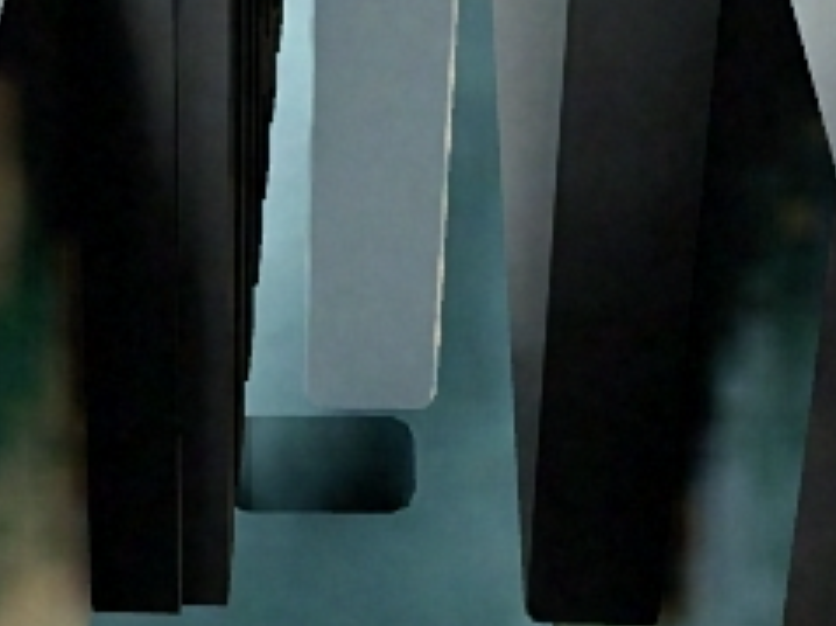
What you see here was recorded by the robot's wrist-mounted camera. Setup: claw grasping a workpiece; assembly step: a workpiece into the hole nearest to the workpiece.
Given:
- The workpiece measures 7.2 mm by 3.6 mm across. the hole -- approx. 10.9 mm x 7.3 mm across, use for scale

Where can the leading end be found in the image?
(369, 391)
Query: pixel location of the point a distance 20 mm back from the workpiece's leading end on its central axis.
(379, 105)
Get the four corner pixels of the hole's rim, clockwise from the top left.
(226, 414), (413, 416), (416, 513), (222, 512)
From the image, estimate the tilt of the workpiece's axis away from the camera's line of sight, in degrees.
45 degrees
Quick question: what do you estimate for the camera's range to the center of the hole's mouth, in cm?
15.2 cm
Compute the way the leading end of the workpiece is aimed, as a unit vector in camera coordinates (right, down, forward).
[-0.04, 0.83, 0.56]
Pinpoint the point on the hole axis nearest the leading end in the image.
(322, 362)
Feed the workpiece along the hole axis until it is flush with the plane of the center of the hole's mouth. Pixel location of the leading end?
(365, 491)
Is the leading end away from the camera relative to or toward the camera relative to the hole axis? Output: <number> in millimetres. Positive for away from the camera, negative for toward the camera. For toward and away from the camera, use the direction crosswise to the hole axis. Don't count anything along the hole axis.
-2
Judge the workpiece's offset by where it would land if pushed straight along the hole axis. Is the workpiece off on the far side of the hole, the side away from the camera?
No
